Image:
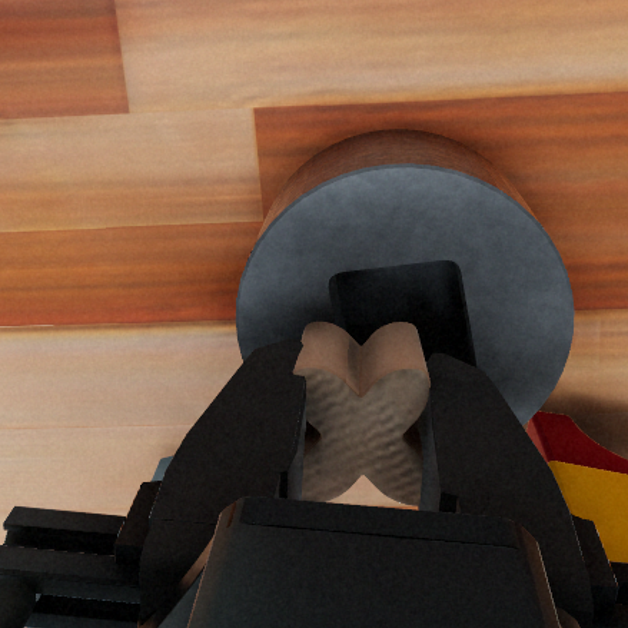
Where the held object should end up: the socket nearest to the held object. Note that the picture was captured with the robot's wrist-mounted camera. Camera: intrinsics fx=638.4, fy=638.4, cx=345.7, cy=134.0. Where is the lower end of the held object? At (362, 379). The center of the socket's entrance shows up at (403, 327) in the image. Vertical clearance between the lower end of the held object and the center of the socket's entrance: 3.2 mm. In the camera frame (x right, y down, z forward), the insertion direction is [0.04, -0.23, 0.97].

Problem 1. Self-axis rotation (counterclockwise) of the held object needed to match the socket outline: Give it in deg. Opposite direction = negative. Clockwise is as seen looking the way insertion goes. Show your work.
Across its leading end, its midline runs from (304, 380) to (421, 378)
Matched to the socket, that would run from (305, 388) to (420, 370)
So it's rolled about 8° clockwise
So: +8
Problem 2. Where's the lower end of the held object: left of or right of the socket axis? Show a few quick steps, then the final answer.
Leading end at (362, 379), socket at (403, 327)
Gap along the axis ≈ 3.2 mm
Pushed straight in, it lands at (363, 370)
Its miss has a component of 41.8 px left
Scale that way ≈ 4.58 px/mm
Offset = 41.8 / 4.58 = 9.1 mm
So: Left
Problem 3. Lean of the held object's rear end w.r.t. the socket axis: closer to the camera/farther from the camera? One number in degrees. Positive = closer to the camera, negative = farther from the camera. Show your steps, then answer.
Leading end at (362, 379)
20 mm back along its center line: (363, 424)
If it were straight, that would be at (361, 445)
The difference has a component of 19.0 px closer to the camera
At about 4.68 px/mm, that's 19.0 / 4.68 = 4.1 mm
Its rear end leans asin(4.1 / 20) = 12° that way, so its leading end points farther from the camera
So: +12
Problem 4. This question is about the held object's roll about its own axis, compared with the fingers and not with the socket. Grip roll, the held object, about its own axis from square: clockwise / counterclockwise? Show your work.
Across its leading end, its midline runs from (304, 380) to (421, 378)
Square in the fingers, that would run from (304, 375) to (421, 384)
So it's rolled about 6° counterclockwise
So: Counterclockwise
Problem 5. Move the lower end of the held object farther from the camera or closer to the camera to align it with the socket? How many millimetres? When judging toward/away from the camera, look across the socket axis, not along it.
10.5 mm closer
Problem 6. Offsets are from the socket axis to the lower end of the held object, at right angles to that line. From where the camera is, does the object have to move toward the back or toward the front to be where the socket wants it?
front
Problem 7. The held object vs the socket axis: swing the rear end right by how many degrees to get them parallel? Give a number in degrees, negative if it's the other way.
-1
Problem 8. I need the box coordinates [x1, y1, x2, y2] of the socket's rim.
[325, 254, 478, 394]
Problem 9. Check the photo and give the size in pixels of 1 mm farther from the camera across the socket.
4.2
